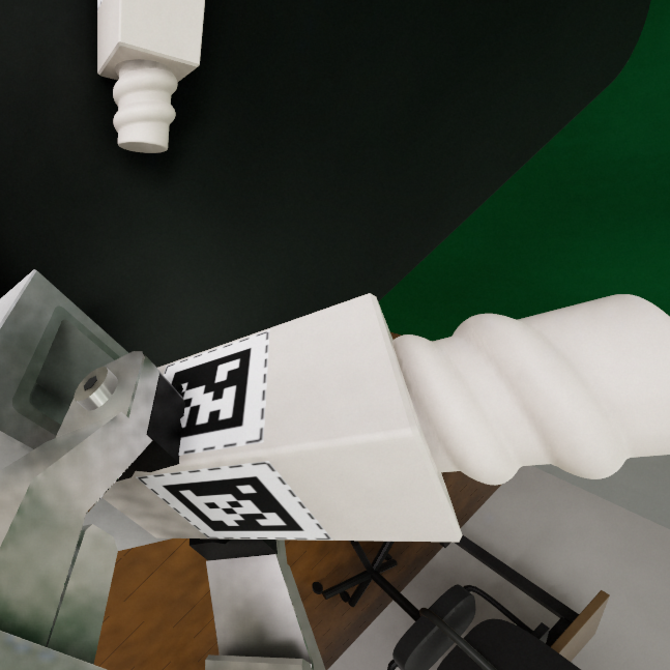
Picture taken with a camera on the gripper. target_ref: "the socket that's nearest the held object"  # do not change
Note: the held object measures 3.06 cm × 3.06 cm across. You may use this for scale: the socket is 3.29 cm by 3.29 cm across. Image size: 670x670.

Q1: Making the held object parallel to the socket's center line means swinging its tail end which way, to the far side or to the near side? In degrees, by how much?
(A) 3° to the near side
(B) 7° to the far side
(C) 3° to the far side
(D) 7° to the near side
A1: B

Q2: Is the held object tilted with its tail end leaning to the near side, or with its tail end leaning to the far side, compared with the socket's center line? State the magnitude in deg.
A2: 7° to the near side

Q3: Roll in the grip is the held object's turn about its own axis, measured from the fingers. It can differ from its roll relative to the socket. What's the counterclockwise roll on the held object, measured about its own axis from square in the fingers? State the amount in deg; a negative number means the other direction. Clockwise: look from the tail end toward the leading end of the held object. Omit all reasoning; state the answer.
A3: -1

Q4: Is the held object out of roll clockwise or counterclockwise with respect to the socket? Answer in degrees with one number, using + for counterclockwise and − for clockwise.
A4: -6

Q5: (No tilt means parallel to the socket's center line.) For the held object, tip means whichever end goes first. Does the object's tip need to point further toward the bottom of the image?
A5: Yes
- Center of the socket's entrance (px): (92, 388)
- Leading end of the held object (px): (137, 456)
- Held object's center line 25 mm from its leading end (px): (218, 442)
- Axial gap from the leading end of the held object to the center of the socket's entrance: 6.9 mm
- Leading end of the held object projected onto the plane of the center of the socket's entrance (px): (118, 463)
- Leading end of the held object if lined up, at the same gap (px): (109, 378)
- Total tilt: 10°
